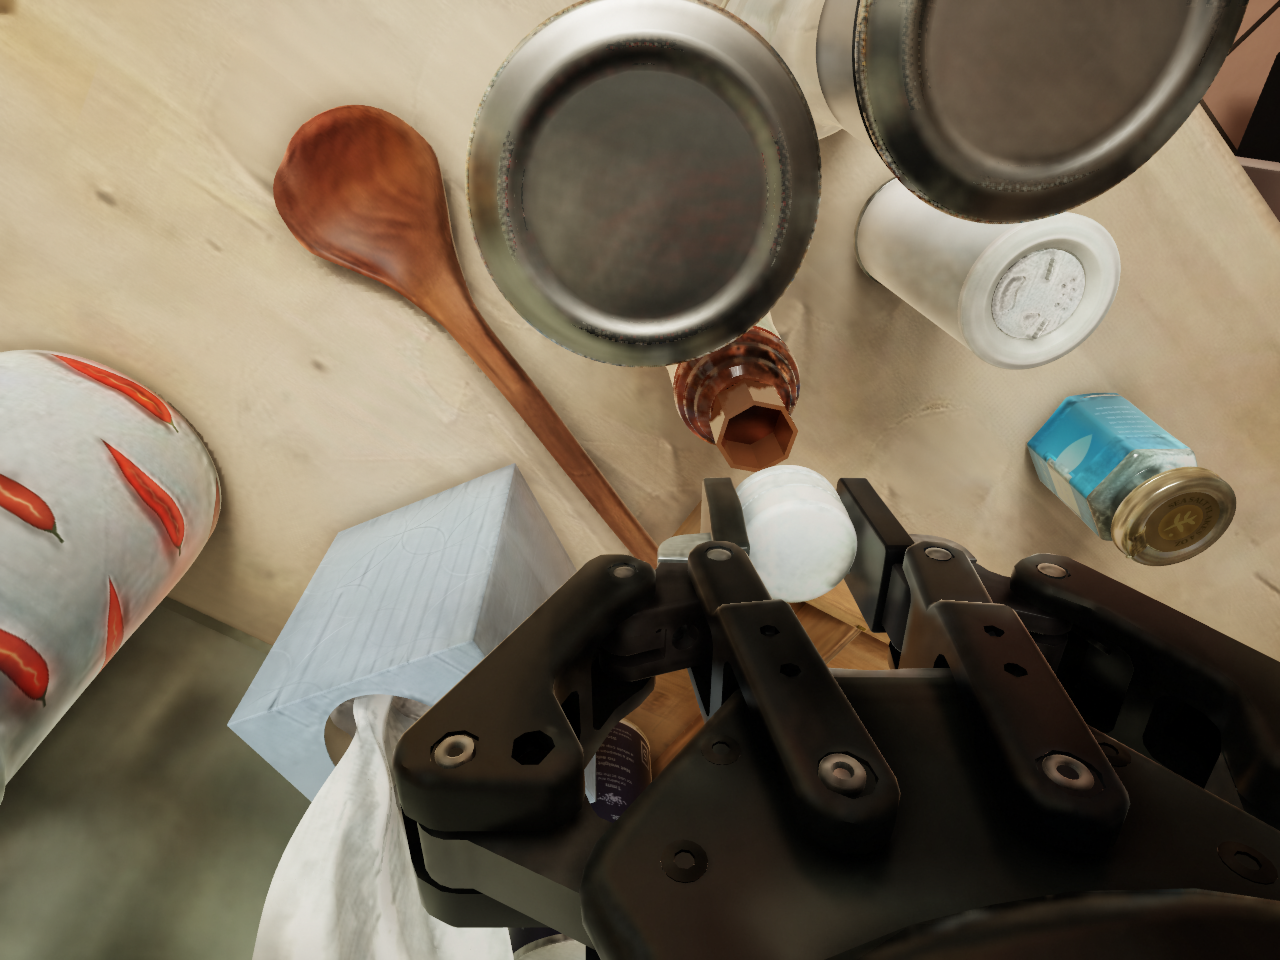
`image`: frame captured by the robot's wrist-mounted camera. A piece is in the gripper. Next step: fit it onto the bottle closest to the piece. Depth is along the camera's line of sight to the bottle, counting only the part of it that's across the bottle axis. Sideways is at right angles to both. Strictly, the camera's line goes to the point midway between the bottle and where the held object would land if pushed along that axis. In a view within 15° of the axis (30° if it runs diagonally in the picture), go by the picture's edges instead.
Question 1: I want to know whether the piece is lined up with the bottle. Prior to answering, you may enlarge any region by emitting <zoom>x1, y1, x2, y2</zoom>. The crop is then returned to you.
<zoom>650, 330, 930, 610</zoom>
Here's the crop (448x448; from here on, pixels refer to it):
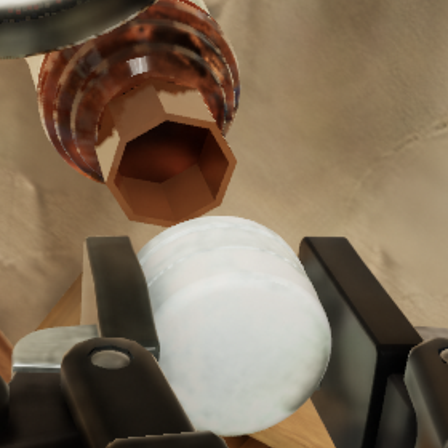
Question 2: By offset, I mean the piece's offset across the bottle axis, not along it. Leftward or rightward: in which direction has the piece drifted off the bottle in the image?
Leftward
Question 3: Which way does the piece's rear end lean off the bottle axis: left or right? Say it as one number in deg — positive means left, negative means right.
0.0
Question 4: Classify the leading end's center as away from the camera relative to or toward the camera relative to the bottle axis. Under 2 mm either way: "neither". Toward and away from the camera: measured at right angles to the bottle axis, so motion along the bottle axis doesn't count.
away
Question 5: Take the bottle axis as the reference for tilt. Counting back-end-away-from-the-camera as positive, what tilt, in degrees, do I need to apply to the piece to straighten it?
5.9 degrees
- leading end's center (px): (210, 297)
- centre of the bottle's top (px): (171, 172)
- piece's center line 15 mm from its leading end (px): (229, 345)
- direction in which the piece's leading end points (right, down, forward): [0.00, -0.43, 0.90]
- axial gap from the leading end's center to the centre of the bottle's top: 34.5 mm
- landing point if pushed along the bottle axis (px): (170, 195)
